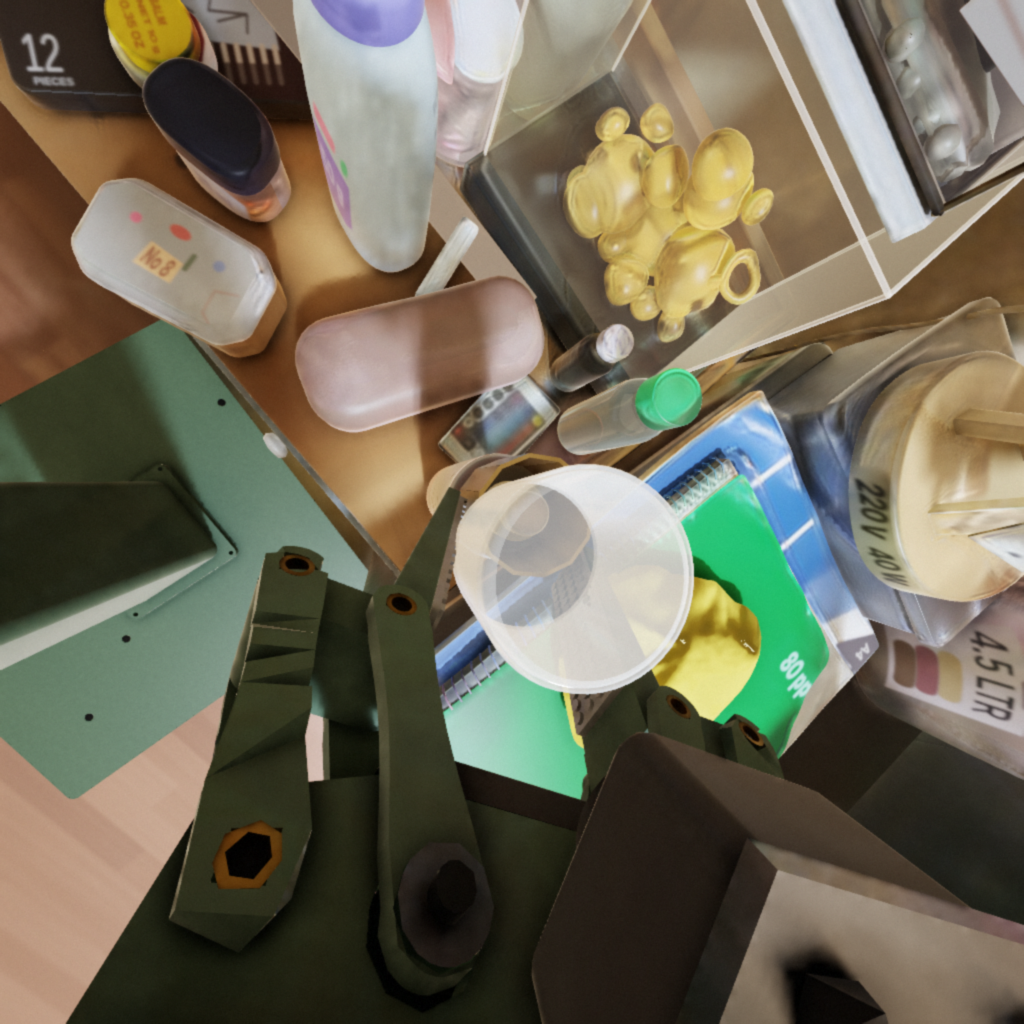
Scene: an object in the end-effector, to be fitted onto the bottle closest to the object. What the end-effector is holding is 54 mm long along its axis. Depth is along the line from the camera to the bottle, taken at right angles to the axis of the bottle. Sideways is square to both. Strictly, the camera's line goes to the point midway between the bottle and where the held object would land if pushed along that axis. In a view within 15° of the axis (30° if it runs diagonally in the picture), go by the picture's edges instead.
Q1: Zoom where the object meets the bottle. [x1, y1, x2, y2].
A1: [400, 360, 760, 720]
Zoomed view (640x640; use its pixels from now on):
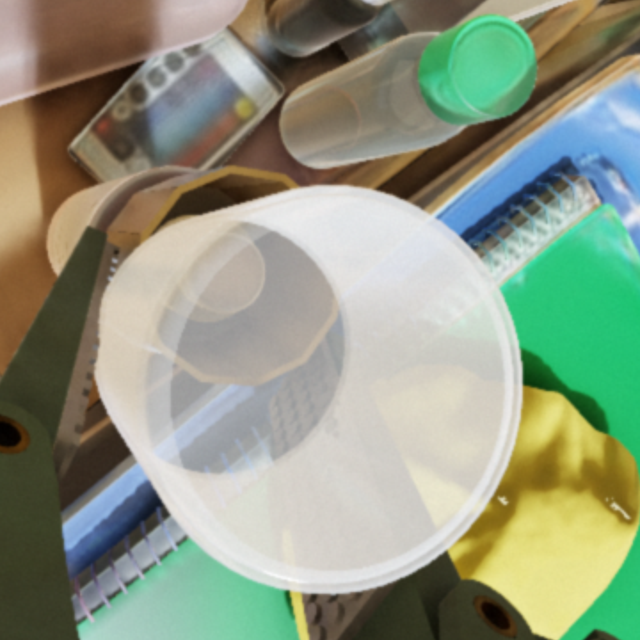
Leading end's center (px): (225,346)
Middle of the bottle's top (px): (243,277)
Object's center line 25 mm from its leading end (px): (267,362)
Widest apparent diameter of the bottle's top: 220 px
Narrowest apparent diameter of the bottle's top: 206 px
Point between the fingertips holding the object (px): (196,329)
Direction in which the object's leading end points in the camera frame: [-0.21, 0.00, 0.98]
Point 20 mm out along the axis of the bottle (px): (282,287)
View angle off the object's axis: 15.2°
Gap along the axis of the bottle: 0.0045 m
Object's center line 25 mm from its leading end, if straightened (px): (275,374)
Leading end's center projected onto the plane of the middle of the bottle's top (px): (218,342)

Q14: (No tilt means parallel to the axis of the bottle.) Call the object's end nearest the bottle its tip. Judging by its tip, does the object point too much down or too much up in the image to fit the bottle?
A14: down

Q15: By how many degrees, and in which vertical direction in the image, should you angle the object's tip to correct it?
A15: 2.9° up

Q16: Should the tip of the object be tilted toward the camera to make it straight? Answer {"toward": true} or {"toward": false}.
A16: {"toward": true}
